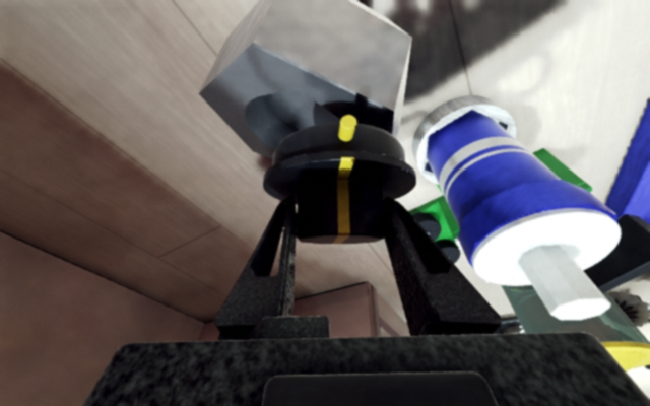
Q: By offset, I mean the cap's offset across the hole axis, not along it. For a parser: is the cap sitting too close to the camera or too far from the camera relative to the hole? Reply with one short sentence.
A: It is too close to the camera.
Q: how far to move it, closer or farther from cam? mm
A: farther, 29.8 mm
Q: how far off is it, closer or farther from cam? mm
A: closer, 29.8 mm
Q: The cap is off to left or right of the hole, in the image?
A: Right
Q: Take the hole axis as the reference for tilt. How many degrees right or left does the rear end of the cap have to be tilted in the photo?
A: 16° left.
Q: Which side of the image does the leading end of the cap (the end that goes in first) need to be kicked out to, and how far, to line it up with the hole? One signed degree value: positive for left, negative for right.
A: -16°
